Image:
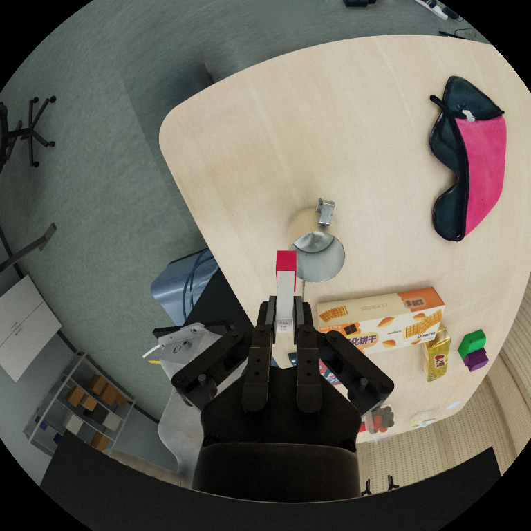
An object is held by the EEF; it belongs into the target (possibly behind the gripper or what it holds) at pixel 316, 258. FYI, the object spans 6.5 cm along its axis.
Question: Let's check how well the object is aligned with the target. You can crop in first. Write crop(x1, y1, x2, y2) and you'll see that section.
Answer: crop(210, 210, 400, 400)
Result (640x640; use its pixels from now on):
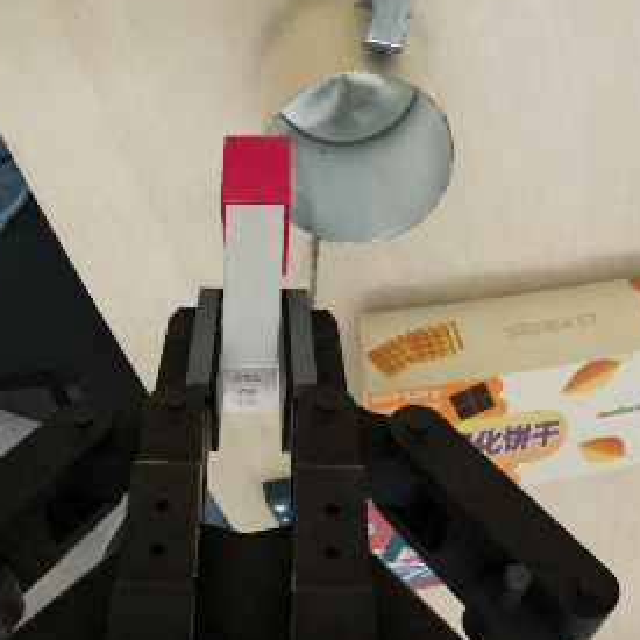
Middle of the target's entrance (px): (358, 163)
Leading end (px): (258, 177)
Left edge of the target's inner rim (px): (263, 167)
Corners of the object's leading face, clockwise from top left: (224, 134), (290, 135), (287, 214), (230, 213)
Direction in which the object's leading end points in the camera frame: [0.08, -0.81, 0.58]
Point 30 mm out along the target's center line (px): (366, 213)
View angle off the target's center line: 28 degrees
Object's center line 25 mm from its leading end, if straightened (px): (253, 224)
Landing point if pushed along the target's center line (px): (261, 144)
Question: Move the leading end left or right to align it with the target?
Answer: Right
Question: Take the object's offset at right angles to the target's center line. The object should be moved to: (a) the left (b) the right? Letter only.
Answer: b
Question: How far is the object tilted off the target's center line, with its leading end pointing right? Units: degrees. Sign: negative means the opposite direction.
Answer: 0
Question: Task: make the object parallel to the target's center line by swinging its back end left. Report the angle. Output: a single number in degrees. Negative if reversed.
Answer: 0
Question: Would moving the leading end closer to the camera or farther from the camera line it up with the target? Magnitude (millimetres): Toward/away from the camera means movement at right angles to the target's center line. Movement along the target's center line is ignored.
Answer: 8.0 mm farther
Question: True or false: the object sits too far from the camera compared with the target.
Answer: False
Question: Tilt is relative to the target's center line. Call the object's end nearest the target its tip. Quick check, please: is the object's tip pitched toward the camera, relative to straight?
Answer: Yes
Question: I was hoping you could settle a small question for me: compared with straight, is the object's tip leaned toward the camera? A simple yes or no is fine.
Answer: Yes
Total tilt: 24 degrees
